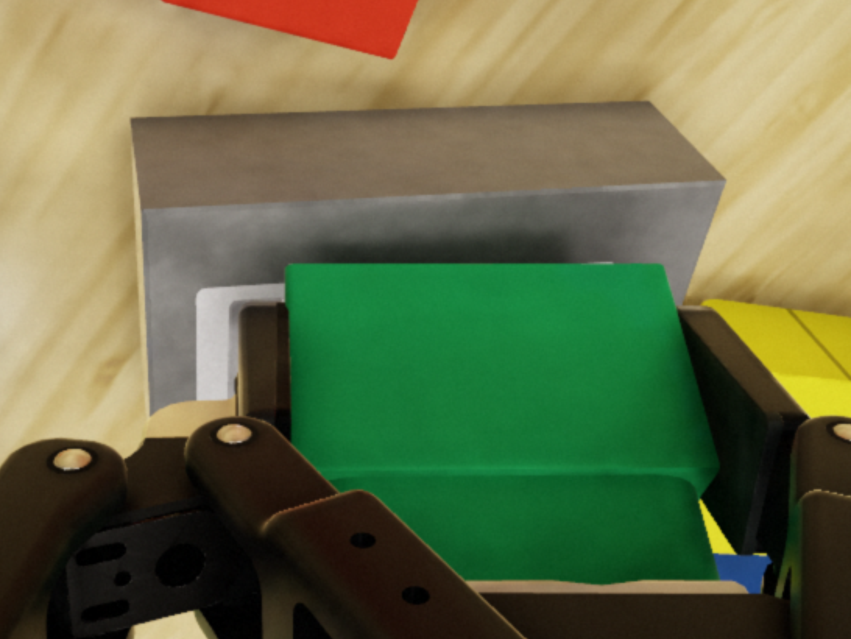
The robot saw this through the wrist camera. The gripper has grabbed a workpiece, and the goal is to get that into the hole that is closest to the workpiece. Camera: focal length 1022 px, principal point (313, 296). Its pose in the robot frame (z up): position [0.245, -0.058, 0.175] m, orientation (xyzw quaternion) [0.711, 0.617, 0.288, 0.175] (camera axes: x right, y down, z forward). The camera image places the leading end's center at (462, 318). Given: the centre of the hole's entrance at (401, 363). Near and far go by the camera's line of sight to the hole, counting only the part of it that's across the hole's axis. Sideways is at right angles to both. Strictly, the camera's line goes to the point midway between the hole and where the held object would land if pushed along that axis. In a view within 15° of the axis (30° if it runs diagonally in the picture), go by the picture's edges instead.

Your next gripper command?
Tilt the workpiece's tail end 14° to the right and 11° toward the viewer, pivoting on its leading end. Turn it 4° clockwise, as seen from its tail end. Shift the workpiece 14 mm to the left and 15 mm away from the viewer. Then push it straight in.
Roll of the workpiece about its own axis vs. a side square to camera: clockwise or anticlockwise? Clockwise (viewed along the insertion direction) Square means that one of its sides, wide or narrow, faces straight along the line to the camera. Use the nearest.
clockwise
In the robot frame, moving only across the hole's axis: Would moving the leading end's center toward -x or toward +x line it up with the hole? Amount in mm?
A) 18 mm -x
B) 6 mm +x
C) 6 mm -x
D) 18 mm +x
D
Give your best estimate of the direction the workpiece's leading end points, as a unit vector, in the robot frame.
[-0.24, 0.18, -0.95]
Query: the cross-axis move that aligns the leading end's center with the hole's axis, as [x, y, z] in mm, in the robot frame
[18.4, -8.4, 0.0]
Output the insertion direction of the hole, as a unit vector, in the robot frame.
[0.00, 0.00, -1.00]
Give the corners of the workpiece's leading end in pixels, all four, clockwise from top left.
(284, 262), (666, 262), (615, 366), (283, 367)
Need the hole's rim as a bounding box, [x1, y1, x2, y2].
[226, 276, 585, 445]
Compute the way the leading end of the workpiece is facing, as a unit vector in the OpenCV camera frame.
[-0.02, -0.80, 0.60]
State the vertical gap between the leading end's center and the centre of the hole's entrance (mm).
11 mm
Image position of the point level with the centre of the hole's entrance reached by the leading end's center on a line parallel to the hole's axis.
(444, 281)
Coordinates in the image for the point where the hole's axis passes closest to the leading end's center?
(417, 401)
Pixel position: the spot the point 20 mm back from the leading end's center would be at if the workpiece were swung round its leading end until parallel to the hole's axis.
(501, 395)
